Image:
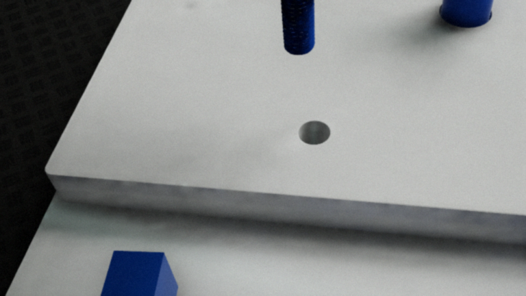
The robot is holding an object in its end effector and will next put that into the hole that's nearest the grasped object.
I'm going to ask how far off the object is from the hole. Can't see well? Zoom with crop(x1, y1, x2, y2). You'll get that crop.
crop(190, 0, 410, 220)
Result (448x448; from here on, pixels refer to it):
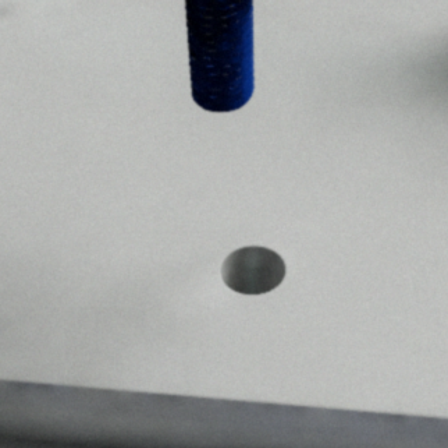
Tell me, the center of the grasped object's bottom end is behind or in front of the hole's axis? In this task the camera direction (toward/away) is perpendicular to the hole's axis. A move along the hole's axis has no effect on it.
Behind
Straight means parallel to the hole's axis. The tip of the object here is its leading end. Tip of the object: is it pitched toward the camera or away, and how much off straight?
Away, 5°
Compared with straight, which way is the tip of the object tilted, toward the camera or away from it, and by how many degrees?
Away from the camera, 5°
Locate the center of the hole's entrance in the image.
(252, 269)
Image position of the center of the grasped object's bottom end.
(222, 92)
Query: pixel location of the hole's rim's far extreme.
(251, 246)
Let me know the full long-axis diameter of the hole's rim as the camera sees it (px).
64 px
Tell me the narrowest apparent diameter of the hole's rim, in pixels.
48 px
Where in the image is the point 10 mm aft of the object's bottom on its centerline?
(220, 32)
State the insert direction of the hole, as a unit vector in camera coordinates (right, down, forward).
[0.09, 0.65, 0.76]
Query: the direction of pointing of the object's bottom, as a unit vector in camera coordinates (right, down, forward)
[0.08, 0.58, 0.81]
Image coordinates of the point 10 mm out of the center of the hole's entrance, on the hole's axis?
(251, 219)
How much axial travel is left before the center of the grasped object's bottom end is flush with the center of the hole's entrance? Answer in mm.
27 mm
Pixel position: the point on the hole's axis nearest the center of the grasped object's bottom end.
(248, 122)
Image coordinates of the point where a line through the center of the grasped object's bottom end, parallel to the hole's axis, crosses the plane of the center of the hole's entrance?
(230, 239)
